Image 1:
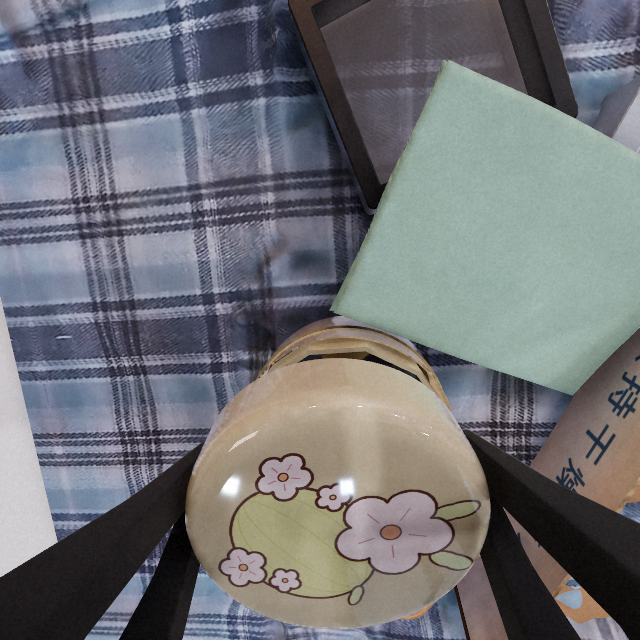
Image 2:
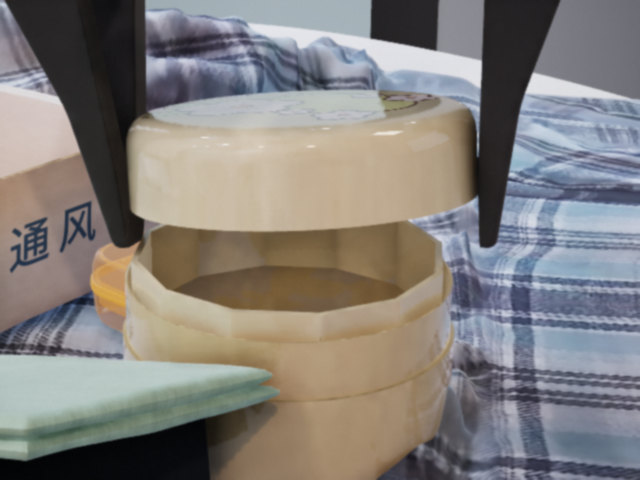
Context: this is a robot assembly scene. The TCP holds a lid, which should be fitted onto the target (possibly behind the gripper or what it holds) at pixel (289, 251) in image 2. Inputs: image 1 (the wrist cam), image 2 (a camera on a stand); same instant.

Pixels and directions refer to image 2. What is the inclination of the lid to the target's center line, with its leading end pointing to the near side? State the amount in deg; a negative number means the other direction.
10
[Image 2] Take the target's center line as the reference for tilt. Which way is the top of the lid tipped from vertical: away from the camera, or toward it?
away
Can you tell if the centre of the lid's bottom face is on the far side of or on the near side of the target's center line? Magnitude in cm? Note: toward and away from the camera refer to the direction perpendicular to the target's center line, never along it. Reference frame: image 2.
0.05 cm to the far side
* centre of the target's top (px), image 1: (345, 449)
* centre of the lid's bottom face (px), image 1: (334, 476)
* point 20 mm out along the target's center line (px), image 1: (344, 490)
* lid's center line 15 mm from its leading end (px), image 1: (337, 522)
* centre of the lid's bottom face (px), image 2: (304, 196)
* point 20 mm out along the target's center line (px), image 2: (290, 164)
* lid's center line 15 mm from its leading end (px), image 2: (301, 127)
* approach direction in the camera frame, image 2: [-0.02, 0.93, 0.36]
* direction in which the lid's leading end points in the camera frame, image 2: [0.04, 0.98, 0.21]
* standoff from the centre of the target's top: 1.27 cm
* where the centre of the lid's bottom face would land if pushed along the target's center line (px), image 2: (303, 250)
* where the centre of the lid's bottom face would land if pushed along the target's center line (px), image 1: (336, 451)
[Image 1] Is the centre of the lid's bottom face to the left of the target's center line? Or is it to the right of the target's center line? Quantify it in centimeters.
0.28 cm left
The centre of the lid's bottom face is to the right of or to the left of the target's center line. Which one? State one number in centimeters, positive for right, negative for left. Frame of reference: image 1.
-0.28
